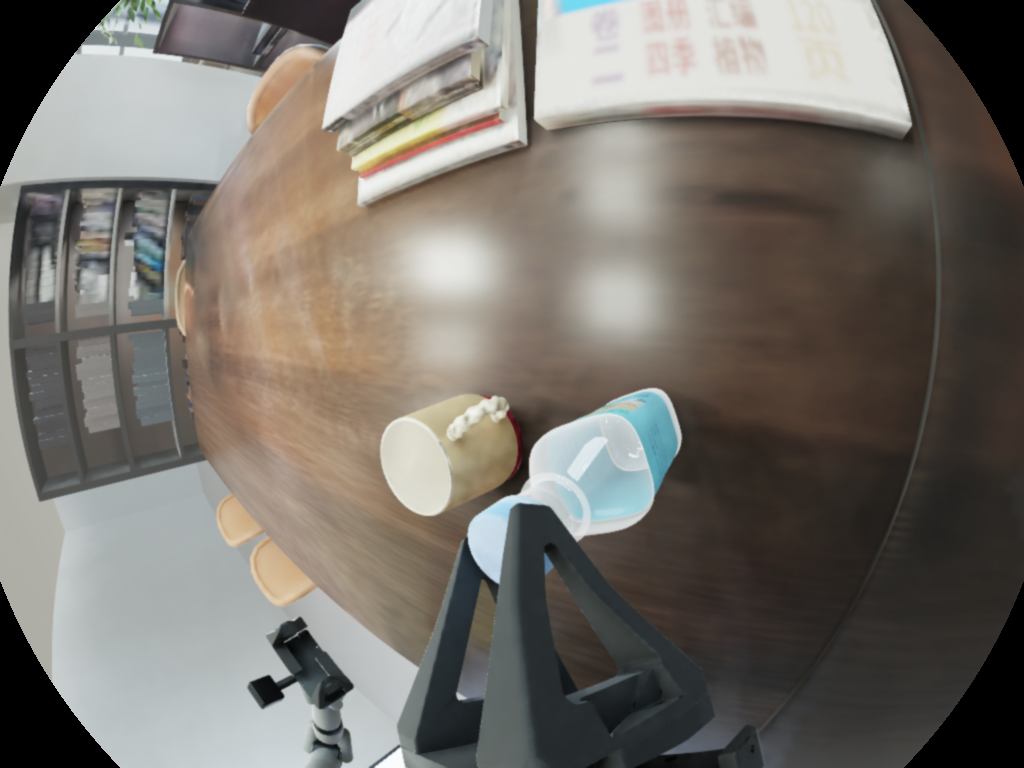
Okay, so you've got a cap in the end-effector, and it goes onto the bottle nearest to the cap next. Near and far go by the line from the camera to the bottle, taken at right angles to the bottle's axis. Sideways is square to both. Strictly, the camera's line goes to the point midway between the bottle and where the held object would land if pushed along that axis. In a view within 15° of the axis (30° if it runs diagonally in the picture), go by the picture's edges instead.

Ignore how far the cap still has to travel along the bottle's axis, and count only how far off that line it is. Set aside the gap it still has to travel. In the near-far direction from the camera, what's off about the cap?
It's too near the camera.
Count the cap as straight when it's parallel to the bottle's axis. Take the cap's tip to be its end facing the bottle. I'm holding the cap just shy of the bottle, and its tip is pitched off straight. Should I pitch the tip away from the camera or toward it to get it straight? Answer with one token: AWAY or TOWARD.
AWAY
